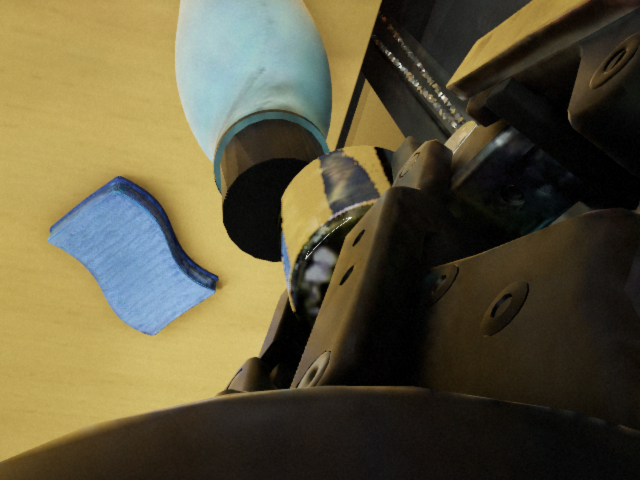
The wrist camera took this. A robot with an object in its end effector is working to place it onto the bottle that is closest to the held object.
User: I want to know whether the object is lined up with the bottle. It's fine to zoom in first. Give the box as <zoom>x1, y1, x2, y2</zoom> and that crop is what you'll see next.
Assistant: <zoom>150, 30, 490, 370</zoom>
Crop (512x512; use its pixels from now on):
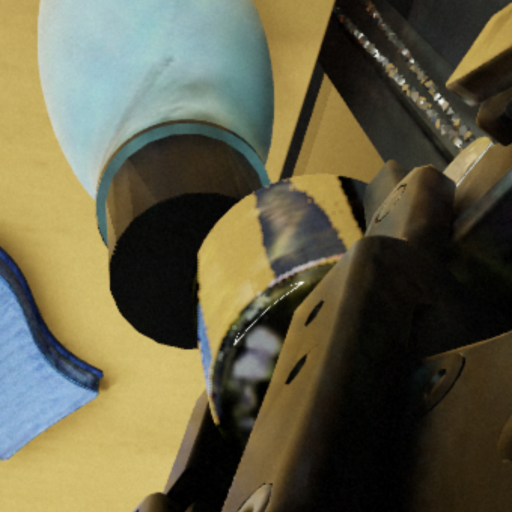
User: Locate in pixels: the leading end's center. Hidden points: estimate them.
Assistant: (309, 285)
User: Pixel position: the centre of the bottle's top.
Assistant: (199, 274)
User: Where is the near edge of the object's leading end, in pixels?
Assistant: (281, 178)
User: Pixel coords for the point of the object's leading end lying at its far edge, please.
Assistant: (334, 380)
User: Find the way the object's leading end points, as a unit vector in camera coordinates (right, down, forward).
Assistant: [-0.15, -0.50, 0.85]
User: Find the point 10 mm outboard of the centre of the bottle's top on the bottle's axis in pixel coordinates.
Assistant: (205, 301)
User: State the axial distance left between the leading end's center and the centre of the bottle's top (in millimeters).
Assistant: 26
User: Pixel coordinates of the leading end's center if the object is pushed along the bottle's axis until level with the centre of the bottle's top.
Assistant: (282, 216)
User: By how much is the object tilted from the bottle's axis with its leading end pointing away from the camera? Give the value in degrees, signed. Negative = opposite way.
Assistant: 1
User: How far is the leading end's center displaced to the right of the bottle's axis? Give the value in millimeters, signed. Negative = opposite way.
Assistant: 18
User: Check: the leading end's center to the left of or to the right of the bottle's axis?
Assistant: right
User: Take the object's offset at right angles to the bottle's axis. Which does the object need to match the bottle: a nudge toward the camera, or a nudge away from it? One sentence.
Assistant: It needs a nudge away from the camera.
